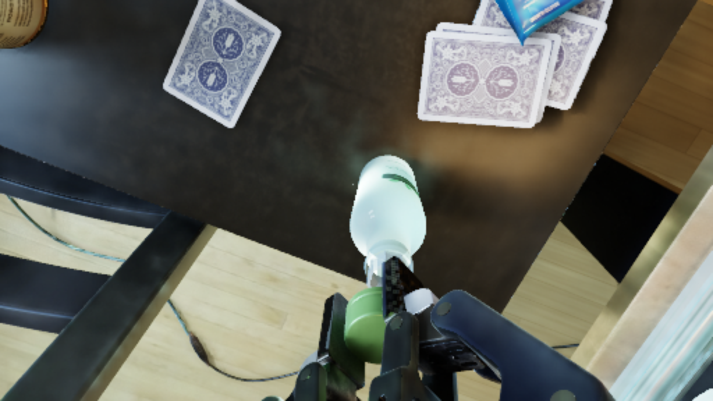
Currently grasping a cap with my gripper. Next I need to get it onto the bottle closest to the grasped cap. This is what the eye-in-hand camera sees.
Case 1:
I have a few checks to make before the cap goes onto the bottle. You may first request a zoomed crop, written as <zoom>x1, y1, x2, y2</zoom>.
<zoom>280, 190, 450, 360</zoom>
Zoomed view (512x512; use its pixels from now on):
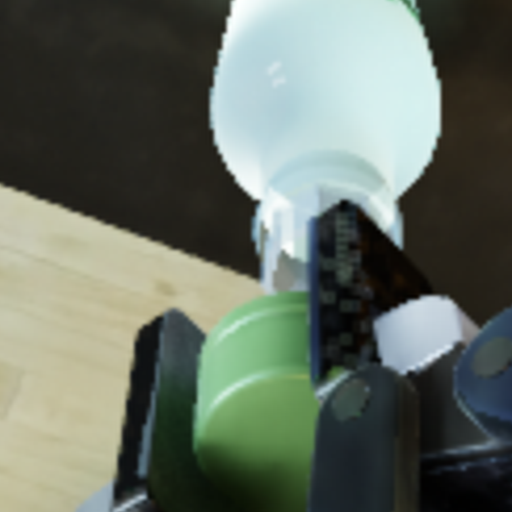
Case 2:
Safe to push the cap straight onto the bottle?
No. Tilt the cap's tail end 6° toward the camera, pivoting on its leading end. Shift the cap 4.7 mm right and 5.4 mm away from the camera. Then slide it straight on.
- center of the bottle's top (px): (329, 277)
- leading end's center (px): (298, 368)
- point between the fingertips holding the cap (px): (283, 307)
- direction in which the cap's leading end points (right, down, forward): [0.04, -0.45, 0.89]
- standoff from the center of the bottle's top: 33.3 mm
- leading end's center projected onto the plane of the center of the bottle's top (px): (300, 248)
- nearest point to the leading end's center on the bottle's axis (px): (332, 401)
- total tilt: 6°
